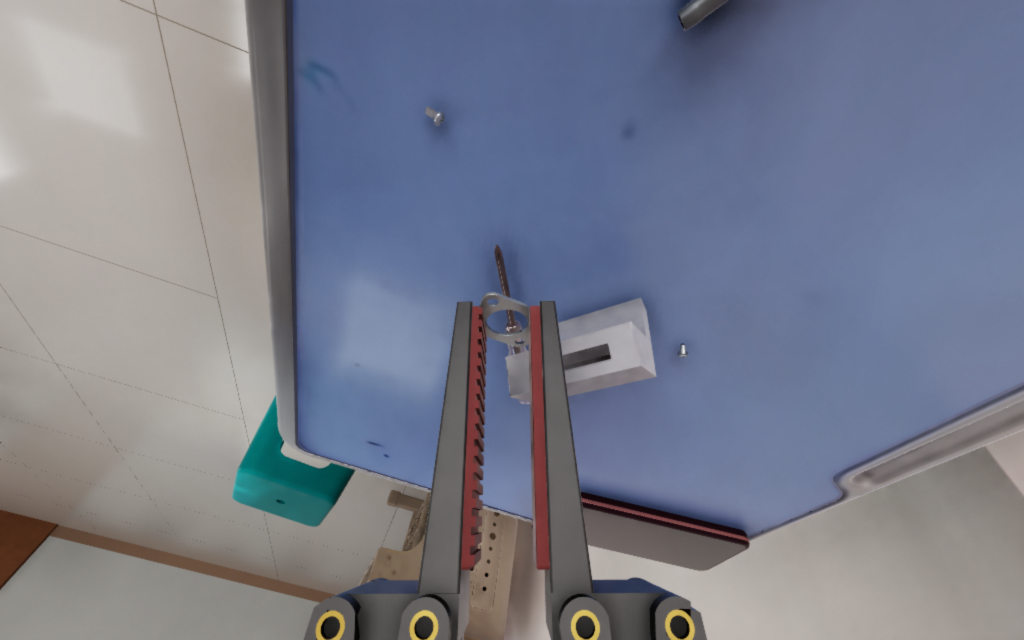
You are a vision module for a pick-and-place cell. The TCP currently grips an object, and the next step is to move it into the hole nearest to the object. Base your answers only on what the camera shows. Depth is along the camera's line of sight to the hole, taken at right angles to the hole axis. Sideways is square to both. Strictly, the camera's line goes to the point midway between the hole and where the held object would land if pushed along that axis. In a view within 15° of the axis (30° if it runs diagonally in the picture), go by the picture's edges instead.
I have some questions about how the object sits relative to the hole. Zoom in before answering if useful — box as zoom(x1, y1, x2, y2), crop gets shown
zoom(420, 200, 680, 460)
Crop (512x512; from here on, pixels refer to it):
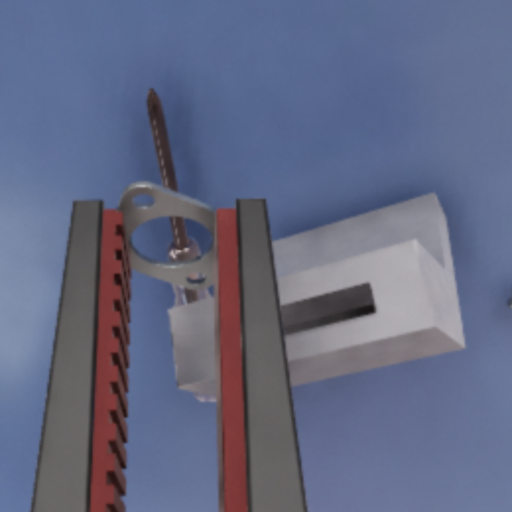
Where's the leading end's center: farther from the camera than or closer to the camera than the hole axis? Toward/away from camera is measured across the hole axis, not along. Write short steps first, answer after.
Leading end at (203, 287), hole at (309, 313)
Gap along the axis ≈ 19.0 mm
Pushed straight in, it lands at (247, 306)
Its miss has a component of 58.3 px farther from the camera
Scale that way ≈ 4.6 px/mm
Offset = 58.3 / 4.6 = 12.7 mm
Final answer: farther
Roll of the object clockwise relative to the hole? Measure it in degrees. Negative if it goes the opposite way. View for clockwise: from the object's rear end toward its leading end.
-1
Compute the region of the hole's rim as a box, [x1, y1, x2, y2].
[246, 281, 376, 344]
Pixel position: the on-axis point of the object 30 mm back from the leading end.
(134, 185)
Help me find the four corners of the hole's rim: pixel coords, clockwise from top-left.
(246, 314), (370, 281), (376, 312), (251, 344)
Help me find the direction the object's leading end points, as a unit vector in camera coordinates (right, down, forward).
[0.38, 0.57, 0.73]
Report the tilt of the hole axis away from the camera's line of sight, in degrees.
24 degrees
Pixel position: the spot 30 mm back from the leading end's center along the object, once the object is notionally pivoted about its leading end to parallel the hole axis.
(110, 245)
